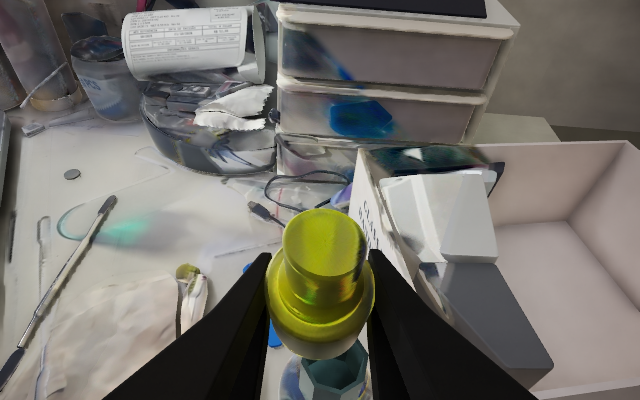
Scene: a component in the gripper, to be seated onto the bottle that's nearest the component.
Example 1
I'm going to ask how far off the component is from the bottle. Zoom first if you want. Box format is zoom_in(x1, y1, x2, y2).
zoom_in(200, 50, 550, 400)
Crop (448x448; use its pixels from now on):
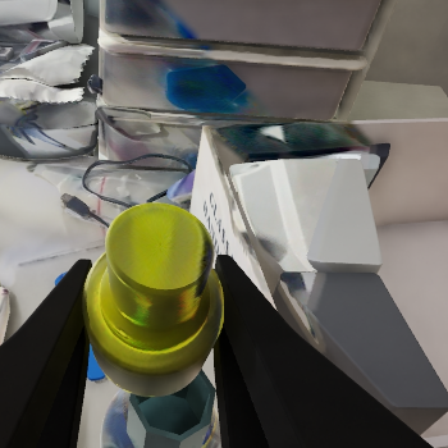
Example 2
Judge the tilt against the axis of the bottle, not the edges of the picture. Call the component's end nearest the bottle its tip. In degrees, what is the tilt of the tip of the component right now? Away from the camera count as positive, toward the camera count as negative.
+15°
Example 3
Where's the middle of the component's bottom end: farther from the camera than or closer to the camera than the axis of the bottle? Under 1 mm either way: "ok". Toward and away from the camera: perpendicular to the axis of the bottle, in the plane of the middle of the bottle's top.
farther
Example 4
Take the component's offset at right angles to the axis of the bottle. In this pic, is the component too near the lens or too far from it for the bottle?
Too far
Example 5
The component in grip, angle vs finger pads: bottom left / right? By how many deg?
1 deg left
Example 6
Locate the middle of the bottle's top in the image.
(173, 395)
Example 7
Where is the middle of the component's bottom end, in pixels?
(149, 332)
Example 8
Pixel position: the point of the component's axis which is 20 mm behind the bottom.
(153, 305)
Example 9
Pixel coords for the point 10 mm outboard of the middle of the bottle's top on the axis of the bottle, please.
(177, 378)
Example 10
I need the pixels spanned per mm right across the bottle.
3.7
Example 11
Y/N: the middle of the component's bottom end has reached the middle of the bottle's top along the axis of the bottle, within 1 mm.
no
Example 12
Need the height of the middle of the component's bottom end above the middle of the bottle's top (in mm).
25.9
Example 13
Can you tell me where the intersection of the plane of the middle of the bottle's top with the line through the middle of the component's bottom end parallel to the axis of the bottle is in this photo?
(143, 381)
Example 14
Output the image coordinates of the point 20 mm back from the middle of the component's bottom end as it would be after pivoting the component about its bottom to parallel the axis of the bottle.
(156, 283)
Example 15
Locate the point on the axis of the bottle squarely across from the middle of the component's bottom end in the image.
(184, 347)
